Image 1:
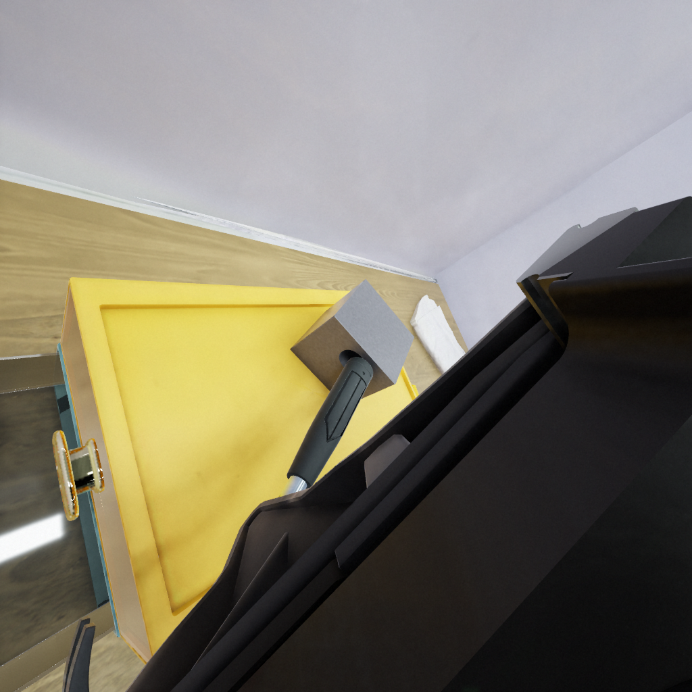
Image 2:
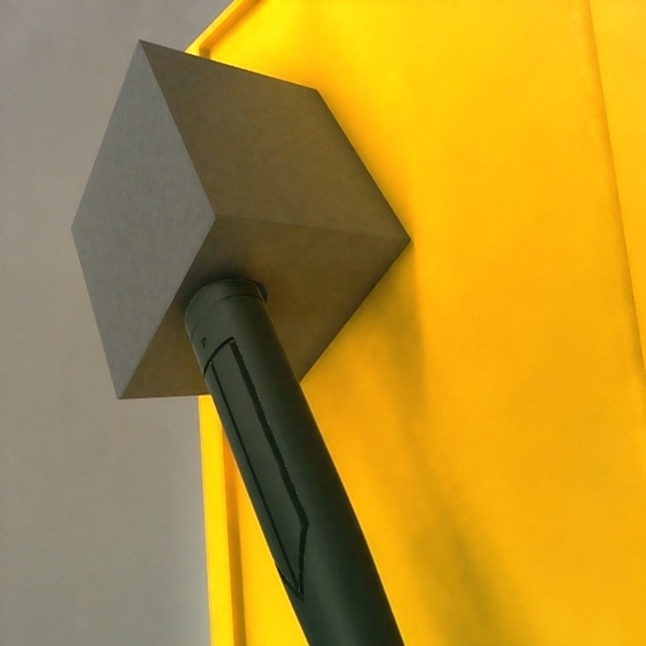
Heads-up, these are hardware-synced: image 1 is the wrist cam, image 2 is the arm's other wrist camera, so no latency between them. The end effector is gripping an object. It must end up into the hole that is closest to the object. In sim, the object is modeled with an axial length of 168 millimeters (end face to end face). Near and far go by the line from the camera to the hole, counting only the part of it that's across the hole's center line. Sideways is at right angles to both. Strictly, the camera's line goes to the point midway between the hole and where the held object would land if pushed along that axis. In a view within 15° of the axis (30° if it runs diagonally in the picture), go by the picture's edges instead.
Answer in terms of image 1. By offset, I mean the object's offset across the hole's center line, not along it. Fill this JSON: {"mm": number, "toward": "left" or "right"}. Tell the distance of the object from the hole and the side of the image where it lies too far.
{"mm": 5.5, "toward": "right"}
